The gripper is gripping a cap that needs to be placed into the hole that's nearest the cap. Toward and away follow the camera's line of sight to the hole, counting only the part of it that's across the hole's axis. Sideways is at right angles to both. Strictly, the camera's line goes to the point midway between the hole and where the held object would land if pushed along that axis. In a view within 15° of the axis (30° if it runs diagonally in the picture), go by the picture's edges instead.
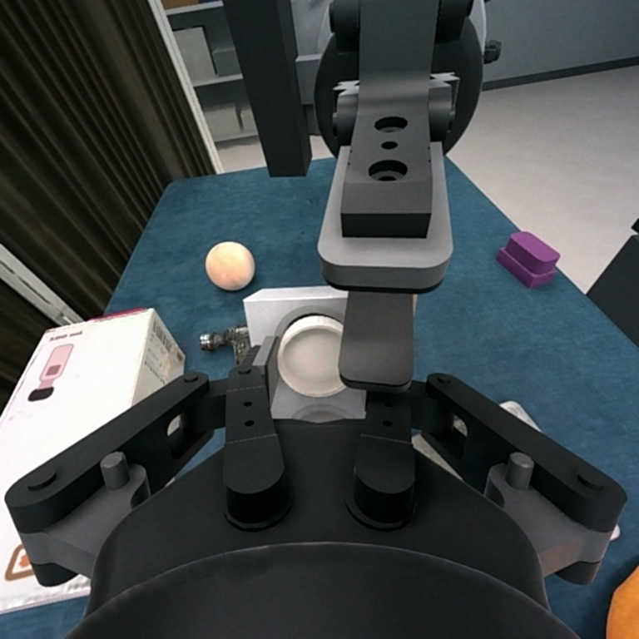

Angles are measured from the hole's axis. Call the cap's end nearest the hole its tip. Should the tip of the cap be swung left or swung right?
It should be swung right.

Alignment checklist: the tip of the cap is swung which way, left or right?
left

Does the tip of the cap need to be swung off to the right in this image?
Yes.

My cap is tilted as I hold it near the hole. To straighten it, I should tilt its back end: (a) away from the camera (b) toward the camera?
a

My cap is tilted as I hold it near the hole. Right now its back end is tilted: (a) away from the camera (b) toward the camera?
b

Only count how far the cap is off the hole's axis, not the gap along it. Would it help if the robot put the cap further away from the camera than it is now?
Yes

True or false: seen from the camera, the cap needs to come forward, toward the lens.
False
